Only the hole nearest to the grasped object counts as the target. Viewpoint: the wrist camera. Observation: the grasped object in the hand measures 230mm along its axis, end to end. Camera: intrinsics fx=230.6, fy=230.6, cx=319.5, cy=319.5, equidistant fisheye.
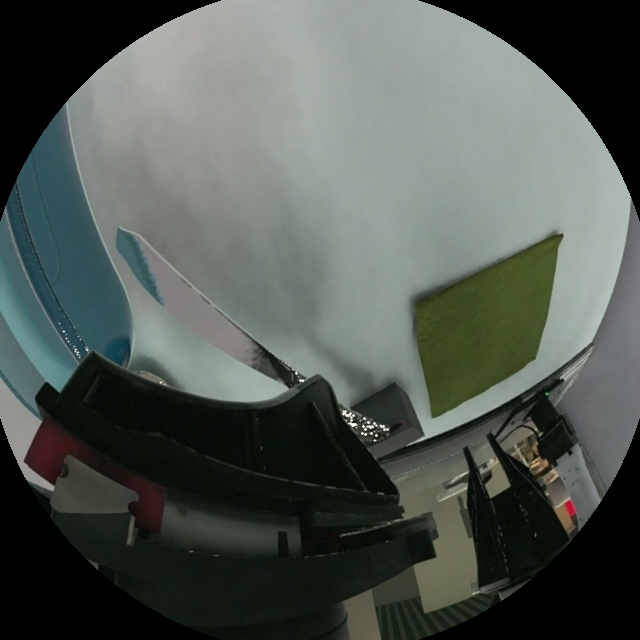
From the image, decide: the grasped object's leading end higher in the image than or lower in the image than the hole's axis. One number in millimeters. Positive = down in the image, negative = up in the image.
7.5
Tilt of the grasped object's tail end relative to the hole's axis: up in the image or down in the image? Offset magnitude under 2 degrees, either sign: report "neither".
neither
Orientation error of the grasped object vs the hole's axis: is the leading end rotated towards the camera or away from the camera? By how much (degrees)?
Towards, 2 degrees
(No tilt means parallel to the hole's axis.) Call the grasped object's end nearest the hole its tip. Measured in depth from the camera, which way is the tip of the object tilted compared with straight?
Toward the camera
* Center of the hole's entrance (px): (389, 430)
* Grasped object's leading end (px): (384, 437)
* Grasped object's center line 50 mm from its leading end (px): (350, 419)
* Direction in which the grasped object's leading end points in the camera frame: [0.66, 0.61, 0.44]
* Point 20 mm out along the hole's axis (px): (378, 424)
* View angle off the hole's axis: 31 degrees
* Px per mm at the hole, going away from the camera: 1.0
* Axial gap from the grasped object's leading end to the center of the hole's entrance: 0.8 mm
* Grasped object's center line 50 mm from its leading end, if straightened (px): (352, 420)
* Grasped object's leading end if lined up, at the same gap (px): (388, 430)
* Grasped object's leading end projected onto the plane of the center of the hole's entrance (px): (384, 438)
